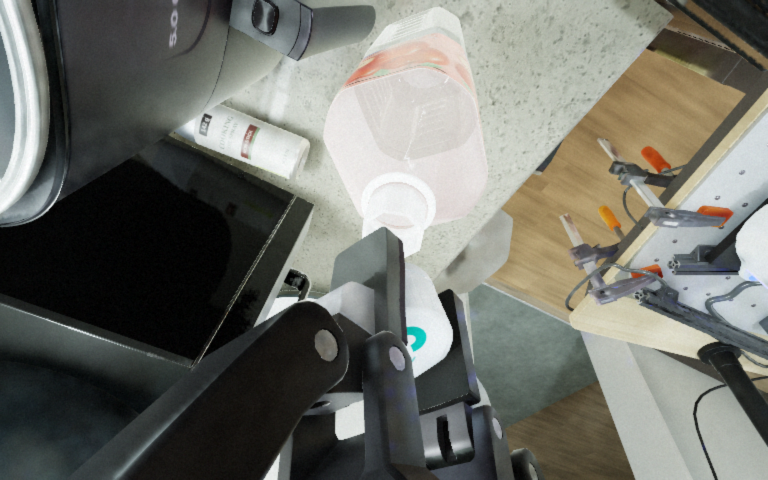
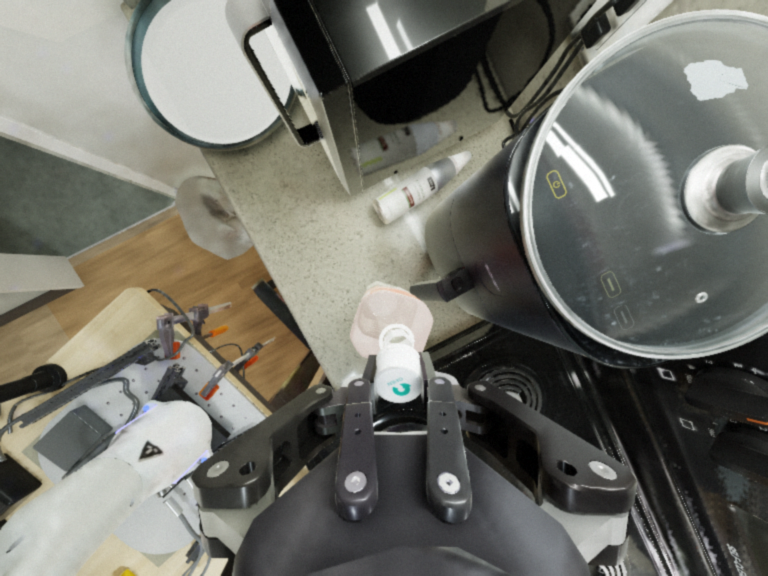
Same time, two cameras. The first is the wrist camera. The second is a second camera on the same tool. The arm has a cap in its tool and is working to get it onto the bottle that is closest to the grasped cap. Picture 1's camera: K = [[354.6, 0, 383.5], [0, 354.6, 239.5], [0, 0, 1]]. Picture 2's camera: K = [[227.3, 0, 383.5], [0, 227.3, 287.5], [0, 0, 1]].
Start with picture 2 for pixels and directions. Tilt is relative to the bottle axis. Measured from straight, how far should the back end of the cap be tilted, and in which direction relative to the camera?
16°, toward the camera
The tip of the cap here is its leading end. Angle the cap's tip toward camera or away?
away
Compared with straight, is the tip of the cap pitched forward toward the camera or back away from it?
The tip is pitched forward toward the camera.
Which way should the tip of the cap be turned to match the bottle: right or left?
Left
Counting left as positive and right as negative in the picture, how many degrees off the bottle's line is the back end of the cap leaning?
9°
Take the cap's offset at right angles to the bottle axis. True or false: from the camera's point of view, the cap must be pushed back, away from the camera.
True
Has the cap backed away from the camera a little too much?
No
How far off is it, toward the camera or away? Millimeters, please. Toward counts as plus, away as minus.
+1.8 mm
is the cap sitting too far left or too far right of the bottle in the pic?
too far left
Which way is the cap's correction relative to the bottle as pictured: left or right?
Right
